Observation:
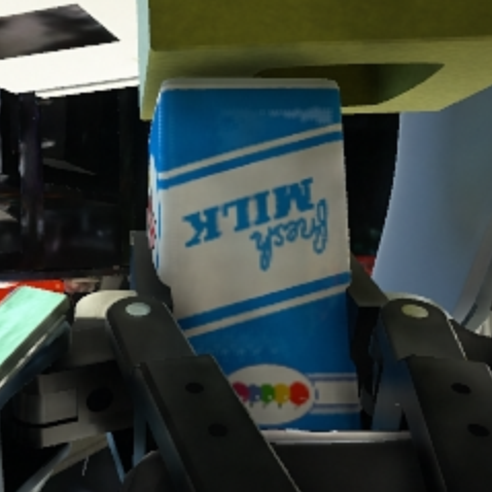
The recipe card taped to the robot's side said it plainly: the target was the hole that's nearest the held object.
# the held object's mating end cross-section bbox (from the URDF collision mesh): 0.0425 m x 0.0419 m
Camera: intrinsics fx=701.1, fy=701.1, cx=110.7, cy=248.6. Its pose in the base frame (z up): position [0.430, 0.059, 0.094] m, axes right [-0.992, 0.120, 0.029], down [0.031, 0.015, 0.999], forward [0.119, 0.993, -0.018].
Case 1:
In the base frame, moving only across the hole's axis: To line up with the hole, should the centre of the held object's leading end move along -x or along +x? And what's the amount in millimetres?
-x, 22.5 mm
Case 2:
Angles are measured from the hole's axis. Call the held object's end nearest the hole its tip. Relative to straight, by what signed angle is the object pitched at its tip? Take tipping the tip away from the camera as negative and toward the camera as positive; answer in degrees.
-9°
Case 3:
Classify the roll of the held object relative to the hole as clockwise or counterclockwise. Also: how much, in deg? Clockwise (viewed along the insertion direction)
clockwise, 2°
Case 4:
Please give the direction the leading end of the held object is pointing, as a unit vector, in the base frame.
[-0.01, 0.16, -0.99]
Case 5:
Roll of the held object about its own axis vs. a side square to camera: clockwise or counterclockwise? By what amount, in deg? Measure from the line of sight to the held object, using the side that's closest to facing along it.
clockwise, 11°
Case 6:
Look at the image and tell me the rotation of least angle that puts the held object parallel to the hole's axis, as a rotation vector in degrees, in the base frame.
[-9, 0, 0]
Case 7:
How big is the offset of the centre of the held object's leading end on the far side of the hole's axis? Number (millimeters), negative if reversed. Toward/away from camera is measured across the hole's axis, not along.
-6.6
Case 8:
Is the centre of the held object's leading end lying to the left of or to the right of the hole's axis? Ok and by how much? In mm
left, 21.9 mm
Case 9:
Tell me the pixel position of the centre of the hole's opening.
(327,89)
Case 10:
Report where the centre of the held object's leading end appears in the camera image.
(234,109)
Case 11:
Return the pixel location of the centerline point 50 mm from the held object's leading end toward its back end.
(241,319)
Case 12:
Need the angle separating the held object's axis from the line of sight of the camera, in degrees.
69°
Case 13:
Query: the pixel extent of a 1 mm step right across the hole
4.3
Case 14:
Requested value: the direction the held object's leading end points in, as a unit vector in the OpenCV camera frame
[0.00, -0.98, 0.18]
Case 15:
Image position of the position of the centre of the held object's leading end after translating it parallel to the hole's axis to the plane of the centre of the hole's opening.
(233,90)
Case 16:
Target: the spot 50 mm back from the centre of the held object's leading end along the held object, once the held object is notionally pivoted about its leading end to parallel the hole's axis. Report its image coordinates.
(240,318)
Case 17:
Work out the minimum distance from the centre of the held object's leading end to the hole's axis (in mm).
22.8 mm
